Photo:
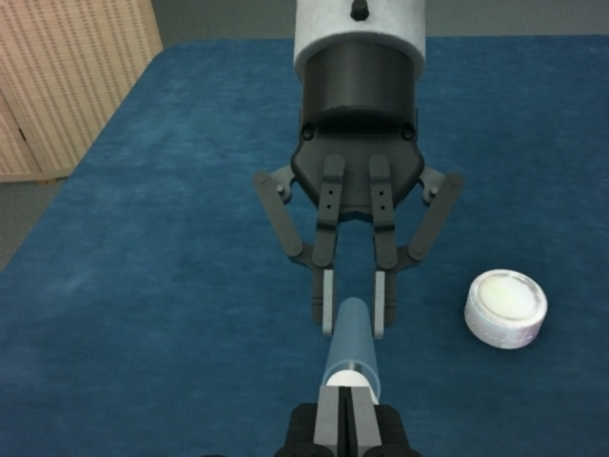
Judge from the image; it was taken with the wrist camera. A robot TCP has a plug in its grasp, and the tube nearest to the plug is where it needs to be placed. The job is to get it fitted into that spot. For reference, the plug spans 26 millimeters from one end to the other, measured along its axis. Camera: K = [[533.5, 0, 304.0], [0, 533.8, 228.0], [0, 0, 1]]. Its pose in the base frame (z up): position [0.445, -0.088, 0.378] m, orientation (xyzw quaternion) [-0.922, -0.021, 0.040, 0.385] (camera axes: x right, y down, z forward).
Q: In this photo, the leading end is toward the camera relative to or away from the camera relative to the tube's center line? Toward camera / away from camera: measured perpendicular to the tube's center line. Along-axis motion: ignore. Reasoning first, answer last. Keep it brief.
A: Leading end at (348, 391), tube at (350, 389)
Gap along the axis ≈ 14.4 mm
Pushed straight in, it lands at (348, 380)
Its miss has a component of 8.7 px toward the camera
Scale that way ≈ 2.82 px/mm
Offset = 8.7 / 2.82 = 3.1 mm
Final answer: toward
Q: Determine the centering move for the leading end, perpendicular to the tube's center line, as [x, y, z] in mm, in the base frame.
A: [0.9, -2.2, -2.2]
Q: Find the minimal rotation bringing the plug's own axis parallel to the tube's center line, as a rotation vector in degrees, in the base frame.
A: [-5, -1, 0]
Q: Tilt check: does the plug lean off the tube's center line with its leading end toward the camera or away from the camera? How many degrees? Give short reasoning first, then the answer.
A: If it were straight, the plug would be seen about 16° from end-on
It's seen about 21° from end-on
Its tail end leans 21 - 16 = 5° away from the camera, so its leading end points toward the camera
Final answer: toward, 5°
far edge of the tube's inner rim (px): (350, 415)
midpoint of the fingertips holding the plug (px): (345, 431)
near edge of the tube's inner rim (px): (351, 362)
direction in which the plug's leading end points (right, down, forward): [0.08, -0.07, 0.99]
